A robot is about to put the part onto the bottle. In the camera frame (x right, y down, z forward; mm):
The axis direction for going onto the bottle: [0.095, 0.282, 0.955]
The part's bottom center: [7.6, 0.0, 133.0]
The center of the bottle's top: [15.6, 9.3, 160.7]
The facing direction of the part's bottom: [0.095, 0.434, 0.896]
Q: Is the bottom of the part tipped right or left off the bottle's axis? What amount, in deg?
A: 0°
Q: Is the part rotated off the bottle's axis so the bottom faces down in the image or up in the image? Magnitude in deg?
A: 9° down
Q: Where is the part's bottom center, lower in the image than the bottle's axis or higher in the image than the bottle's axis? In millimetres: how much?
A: 1 mm higher
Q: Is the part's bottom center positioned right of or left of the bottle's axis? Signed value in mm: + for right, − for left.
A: -5
